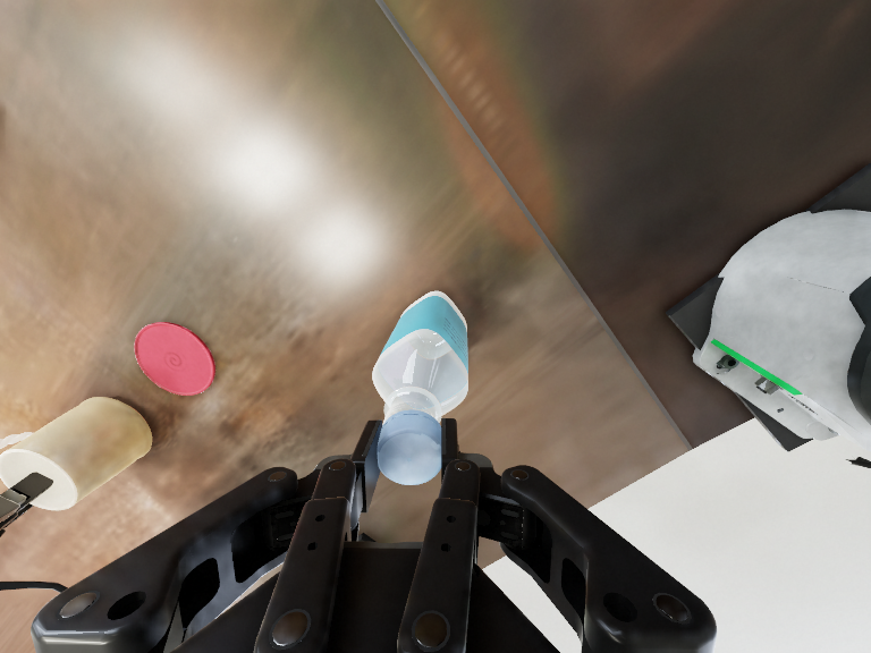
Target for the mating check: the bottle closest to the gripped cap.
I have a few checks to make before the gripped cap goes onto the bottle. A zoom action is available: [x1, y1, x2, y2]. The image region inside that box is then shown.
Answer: [330, 370, 460, 500]
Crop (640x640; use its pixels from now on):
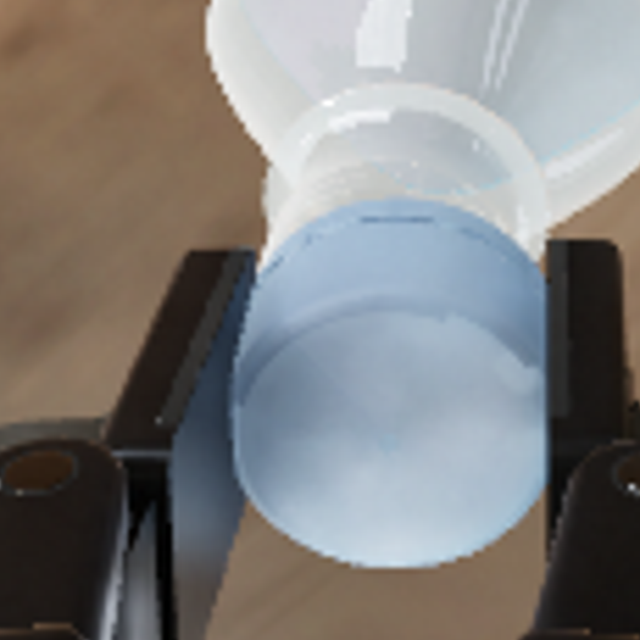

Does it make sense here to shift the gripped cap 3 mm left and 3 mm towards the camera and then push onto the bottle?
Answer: No. That move goes the wrong way. Swing the gripped cap's tail end 4° left and 5° away from the camera, pivoting on its leading end. Shift the gripped cap 3 mm left and 3 mm away from the camera. Then slide it straight on.

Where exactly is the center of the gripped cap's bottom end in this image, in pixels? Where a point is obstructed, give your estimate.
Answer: x=402, y=331

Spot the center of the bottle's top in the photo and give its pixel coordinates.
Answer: x=383, y=303

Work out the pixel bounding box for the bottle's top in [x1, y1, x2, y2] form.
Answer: [257, 195, 511, 406]

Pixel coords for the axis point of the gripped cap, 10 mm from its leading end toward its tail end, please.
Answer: x=395, y=397

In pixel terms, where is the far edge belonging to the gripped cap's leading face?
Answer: x=374, y=457

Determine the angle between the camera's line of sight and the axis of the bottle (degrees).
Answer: 40

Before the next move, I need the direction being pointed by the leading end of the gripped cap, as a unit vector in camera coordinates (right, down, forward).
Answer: [0.00, -0.31, 0.95]

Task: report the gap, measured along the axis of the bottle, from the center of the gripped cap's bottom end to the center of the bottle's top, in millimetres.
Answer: 7

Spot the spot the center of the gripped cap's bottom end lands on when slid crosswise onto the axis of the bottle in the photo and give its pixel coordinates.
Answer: x=371, y=352

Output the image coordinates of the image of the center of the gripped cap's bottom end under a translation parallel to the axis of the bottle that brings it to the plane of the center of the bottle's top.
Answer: x=413, y=282

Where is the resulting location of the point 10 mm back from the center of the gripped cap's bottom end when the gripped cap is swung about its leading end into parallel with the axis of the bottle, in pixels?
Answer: x=387, y=403

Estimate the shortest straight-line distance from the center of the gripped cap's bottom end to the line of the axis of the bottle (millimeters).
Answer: 4
